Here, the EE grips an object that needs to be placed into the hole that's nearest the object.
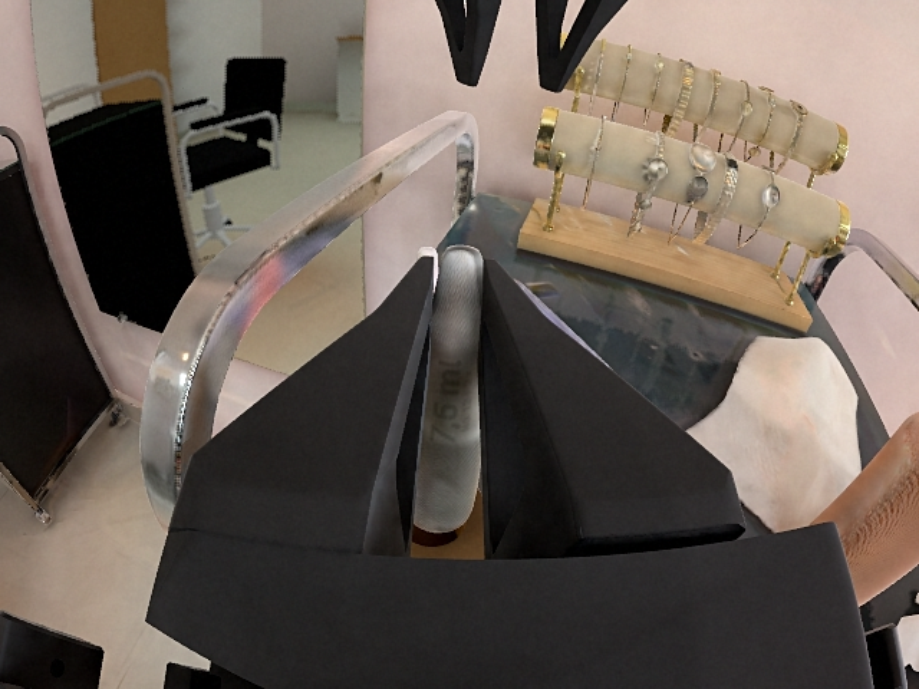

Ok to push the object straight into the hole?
Not yet. Tilt the object's upper end 8 degrees to the near side, pivoting on its leading end. Move the object 2.0 mm left and 0.5 mm to the far side. Then guide it straight in.
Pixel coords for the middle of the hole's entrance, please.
(431, 515)
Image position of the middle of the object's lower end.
(437, 509)
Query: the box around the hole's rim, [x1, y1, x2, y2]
[395, 485, 466, 546]
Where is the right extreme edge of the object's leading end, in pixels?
(469, 512)
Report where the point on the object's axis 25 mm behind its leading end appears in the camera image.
(442, 457)
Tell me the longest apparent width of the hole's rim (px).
72 px
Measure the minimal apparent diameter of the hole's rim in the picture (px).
61 px
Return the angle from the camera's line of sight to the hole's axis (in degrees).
29 degrees
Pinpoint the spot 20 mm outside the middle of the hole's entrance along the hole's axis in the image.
(433, 483)
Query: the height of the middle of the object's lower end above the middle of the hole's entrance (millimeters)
5.0 mm
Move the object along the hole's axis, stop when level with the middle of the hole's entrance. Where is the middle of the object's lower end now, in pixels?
(436, 516)
